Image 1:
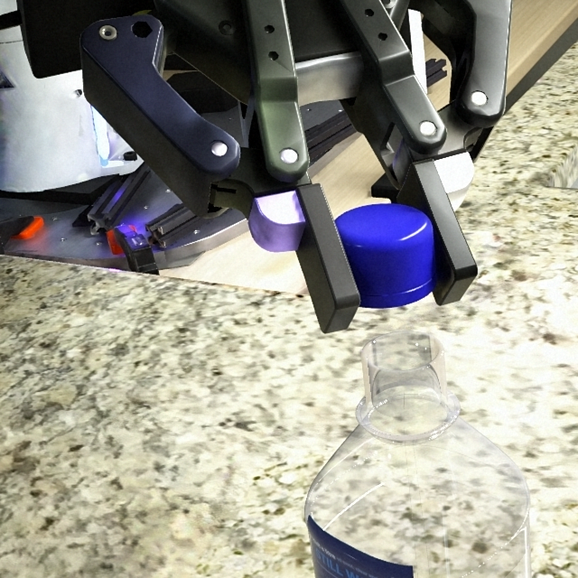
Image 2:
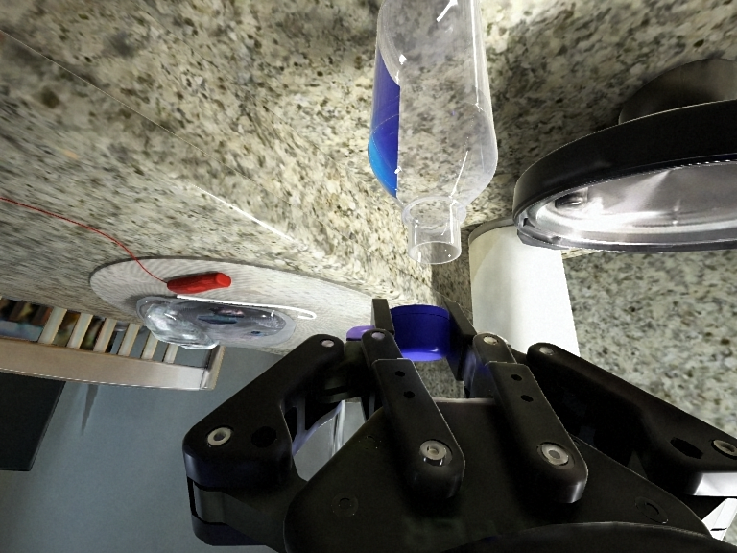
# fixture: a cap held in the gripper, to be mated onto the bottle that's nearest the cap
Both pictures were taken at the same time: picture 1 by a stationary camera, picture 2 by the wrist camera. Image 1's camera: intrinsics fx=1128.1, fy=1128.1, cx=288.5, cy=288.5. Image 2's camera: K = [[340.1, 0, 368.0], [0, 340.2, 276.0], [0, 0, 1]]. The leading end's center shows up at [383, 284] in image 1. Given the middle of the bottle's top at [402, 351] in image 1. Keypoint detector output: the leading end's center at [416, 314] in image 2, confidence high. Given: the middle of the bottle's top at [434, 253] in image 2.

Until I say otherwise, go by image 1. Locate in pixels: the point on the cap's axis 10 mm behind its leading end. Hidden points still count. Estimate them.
[381, 252]
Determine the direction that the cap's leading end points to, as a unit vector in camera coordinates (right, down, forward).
[0.09, 0.89, 0.45]
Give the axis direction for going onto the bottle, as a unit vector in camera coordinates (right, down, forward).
[0.12, 0.88, 0.45]
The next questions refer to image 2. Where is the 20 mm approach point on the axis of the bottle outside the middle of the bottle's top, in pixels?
[434, 291]
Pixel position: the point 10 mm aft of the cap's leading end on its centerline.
[416, 335]
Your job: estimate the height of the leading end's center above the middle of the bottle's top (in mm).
28.6 mm
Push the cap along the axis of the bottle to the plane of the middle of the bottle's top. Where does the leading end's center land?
[416, 259]
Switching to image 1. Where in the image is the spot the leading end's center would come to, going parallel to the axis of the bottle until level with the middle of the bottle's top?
[391, 370]
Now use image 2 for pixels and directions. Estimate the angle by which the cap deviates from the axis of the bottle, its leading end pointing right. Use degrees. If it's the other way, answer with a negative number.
-2
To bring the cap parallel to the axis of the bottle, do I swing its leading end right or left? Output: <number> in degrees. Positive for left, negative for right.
-2
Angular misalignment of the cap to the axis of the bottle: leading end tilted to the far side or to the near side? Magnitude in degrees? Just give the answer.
near side, 1°
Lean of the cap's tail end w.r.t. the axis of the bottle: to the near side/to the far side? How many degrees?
far side, 1°
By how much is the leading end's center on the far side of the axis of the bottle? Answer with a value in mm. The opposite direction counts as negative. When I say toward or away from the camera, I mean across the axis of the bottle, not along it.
6.7
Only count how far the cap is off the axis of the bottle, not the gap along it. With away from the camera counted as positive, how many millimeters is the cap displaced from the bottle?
6.7 mm
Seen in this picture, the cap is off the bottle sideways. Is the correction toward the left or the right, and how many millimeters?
Toward the right, 8.6 mm
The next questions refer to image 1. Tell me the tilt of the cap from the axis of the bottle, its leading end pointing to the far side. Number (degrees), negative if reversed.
0
